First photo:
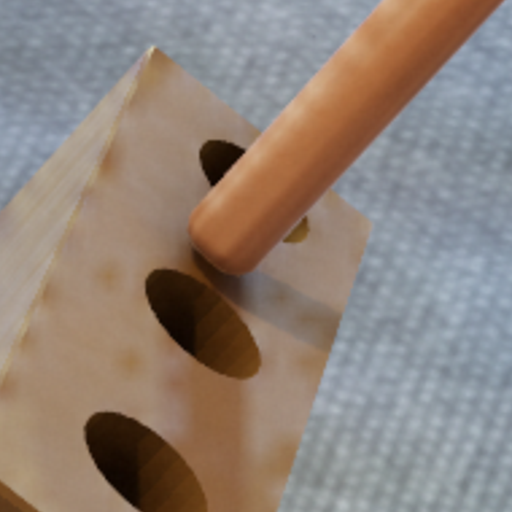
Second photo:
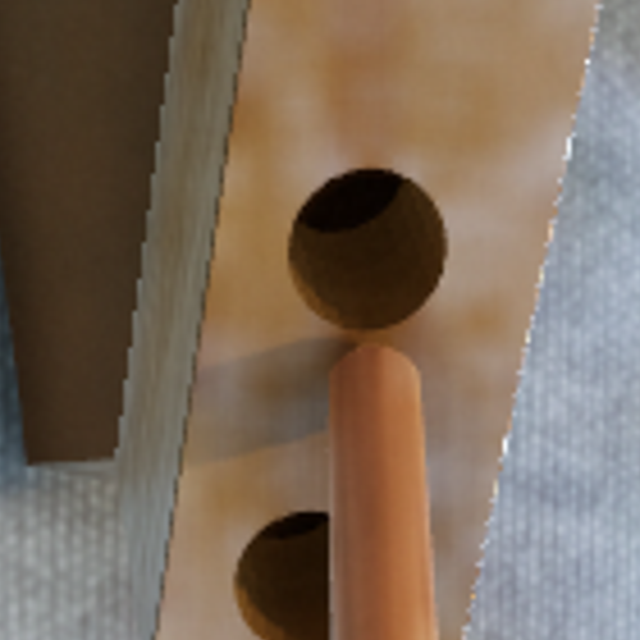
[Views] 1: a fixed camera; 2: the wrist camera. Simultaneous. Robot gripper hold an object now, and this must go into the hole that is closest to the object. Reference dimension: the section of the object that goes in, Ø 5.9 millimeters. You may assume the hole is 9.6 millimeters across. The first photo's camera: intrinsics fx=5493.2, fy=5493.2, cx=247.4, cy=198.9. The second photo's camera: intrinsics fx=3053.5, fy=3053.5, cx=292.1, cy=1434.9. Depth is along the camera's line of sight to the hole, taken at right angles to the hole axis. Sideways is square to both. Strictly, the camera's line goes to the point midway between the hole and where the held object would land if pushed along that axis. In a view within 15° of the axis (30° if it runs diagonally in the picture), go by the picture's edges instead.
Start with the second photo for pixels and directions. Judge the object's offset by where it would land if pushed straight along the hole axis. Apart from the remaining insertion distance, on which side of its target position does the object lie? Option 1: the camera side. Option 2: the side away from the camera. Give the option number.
2
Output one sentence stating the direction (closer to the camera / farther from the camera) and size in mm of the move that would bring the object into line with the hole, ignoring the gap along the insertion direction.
Move it 6.9 mm closer to the camera.
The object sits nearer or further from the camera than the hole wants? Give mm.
Further, 6.9 mm.
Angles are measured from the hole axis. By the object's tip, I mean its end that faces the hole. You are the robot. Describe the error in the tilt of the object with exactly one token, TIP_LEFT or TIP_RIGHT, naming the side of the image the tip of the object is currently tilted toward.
TIP_RIGHT
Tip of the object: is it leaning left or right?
Right.
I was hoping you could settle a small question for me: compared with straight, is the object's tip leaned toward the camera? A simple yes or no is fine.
Yes
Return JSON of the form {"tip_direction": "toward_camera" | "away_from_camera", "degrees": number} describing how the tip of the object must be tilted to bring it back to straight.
{"tip_direction": "away_from_camera", "degrees": 13}
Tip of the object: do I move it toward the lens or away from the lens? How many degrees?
Away from the lens, 13°
